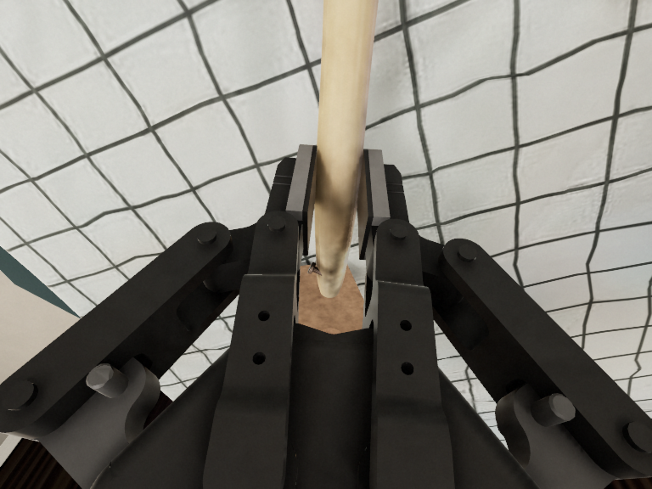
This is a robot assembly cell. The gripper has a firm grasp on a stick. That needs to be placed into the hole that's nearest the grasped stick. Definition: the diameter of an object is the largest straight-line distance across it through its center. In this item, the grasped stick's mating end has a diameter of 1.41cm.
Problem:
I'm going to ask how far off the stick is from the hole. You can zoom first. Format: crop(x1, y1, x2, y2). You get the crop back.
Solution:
crop(220, 190, 420, 390)
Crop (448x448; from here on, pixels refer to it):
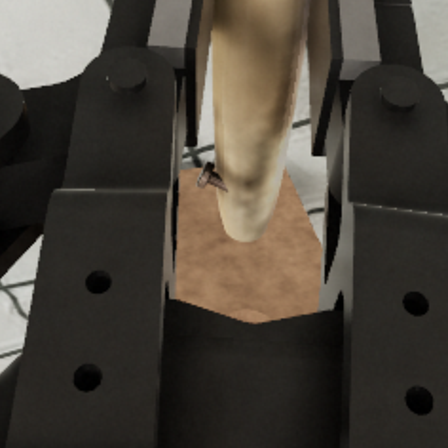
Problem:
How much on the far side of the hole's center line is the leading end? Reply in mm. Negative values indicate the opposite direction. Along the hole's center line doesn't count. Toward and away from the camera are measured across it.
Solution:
8.5
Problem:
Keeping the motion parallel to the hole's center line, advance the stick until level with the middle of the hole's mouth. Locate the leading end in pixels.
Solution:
(237, 308)
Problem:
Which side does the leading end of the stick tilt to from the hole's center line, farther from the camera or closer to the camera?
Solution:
farther
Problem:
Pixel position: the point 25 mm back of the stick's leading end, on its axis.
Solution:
(251, 145)
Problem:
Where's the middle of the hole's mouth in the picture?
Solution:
(247, 336)
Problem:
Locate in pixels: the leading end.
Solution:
(245, 225)
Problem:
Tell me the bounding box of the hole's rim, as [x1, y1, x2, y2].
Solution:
[213, 309, 280, 366]
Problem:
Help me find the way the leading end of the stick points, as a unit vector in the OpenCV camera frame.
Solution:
[-0.04, 0.77, 0.64]
